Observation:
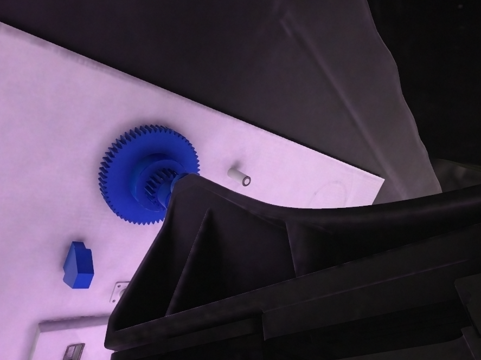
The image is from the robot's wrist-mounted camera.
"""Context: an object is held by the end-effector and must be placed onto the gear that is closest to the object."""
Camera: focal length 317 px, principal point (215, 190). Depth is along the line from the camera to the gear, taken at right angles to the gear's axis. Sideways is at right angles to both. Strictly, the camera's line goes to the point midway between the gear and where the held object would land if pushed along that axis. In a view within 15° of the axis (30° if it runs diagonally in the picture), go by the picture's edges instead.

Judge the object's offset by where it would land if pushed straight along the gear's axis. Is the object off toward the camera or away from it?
toward
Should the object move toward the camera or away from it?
away
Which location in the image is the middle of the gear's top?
(178, 200)
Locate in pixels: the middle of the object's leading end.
(183, 185)
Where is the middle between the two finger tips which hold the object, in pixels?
(194, 185)
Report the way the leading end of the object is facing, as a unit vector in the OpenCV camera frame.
[-0.51, -0.35, 0.78]
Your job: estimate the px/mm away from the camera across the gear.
1.5
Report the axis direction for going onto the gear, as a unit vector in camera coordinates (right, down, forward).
[-0.54, -0.39, 0.74]
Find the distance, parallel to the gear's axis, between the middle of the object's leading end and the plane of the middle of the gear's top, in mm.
2.5 mm
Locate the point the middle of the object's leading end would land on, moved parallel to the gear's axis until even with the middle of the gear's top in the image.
(181, 183)
